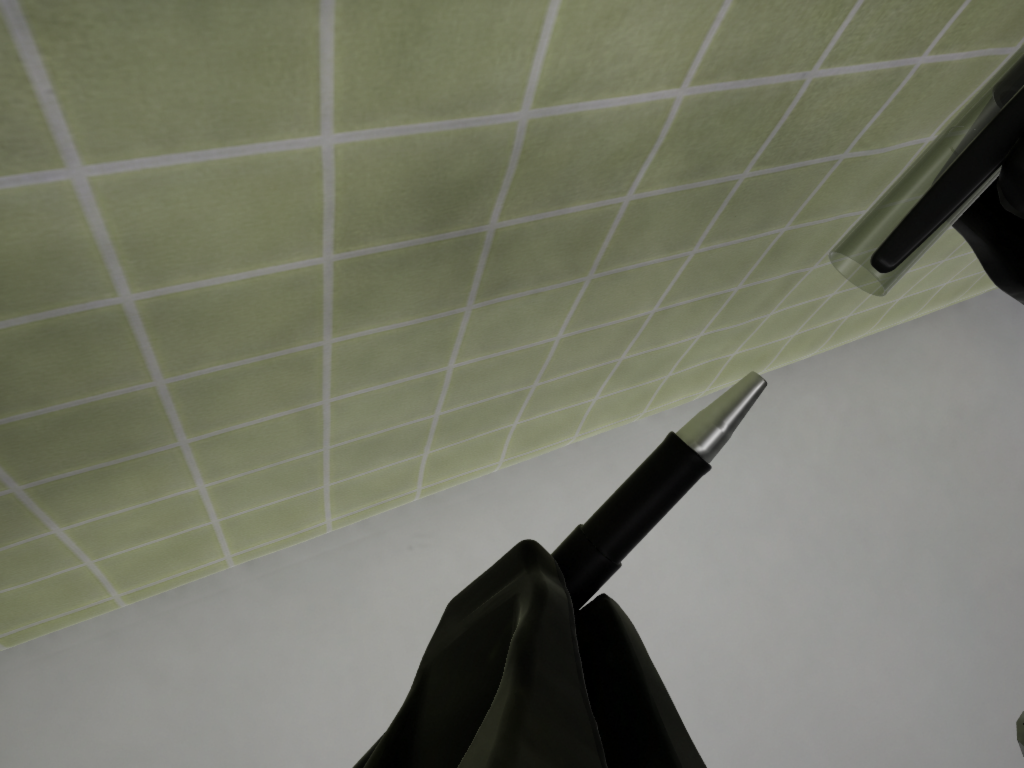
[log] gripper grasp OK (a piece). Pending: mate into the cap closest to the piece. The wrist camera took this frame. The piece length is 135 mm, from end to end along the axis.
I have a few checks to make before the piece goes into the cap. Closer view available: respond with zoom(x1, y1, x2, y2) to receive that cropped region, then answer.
zoom(630, 210, 990, 570)
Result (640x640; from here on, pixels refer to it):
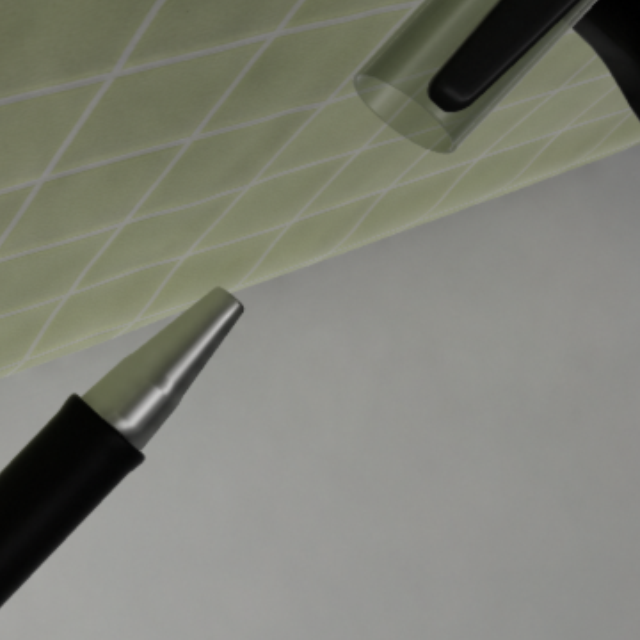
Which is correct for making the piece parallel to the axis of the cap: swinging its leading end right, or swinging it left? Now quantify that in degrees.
0 degrees
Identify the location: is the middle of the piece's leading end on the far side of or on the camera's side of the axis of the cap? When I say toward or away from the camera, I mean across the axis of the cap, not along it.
far side
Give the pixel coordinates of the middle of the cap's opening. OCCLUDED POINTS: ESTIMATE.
[402, 114]
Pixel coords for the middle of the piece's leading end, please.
[231, 296]
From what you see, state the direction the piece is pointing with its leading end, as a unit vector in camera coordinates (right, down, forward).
[0.67, -0.74, -0.11]
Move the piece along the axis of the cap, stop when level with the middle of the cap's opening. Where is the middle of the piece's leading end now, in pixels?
[384, 134]
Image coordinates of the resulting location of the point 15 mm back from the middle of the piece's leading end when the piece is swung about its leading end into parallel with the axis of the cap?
[114, 422]
